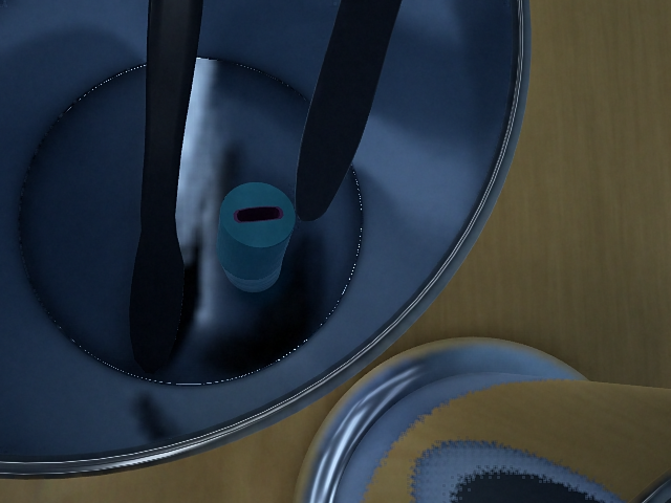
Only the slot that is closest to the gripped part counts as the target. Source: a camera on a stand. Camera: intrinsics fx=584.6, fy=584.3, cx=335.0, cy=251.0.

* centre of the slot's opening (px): (258,214)
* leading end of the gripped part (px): (309,216)
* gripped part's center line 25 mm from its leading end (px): (325,156)
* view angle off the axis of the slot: 29 degrees
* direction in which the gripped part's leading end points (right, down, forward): [-0.19, 0.48, 0.86]
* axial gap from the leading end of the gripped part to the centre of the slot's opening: 10.3 mm
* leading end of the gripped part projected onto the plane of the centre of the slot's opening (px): (302,234)
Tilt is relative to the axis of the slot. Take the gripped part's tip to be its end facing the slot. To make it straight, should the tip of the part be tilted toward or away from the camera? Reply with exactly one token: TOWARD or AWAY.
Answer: AWAY
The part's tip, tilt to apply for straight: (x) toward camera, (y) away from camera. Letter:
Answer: y
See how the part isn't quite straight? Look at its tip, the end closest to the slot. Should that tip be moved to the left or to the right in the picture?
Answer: Left
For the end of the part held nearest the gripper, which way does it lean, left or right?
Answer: left
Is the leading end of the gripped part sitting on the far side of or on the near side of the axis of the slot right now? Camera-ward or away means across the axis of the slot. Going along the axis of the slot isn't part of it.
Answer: near side
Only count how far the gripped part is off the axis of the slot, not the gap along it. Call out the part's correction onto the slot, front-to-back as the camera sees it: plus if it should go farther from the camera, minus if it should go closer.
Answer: +2.1 mm
